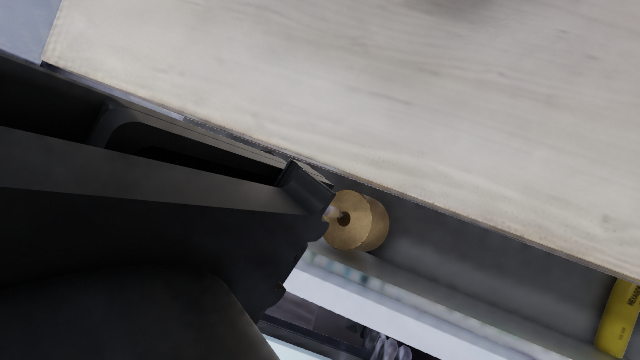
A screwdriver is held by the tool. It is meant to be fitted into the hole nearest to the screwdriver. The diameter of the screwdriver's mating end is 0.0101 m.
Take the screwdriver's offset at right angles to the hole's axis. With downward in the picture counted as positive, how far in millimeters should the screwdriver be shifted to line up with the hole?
+3 mm
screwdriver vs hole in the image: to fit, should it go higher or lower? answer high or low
low
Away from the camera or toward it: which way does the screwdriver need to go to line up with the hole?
toward
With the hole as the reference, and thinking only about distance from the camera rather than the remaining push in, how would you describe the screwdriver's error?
Further from the camera than the target
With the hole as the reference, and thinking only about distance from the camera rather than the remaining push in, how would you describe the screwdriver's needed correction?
Closer to the camera
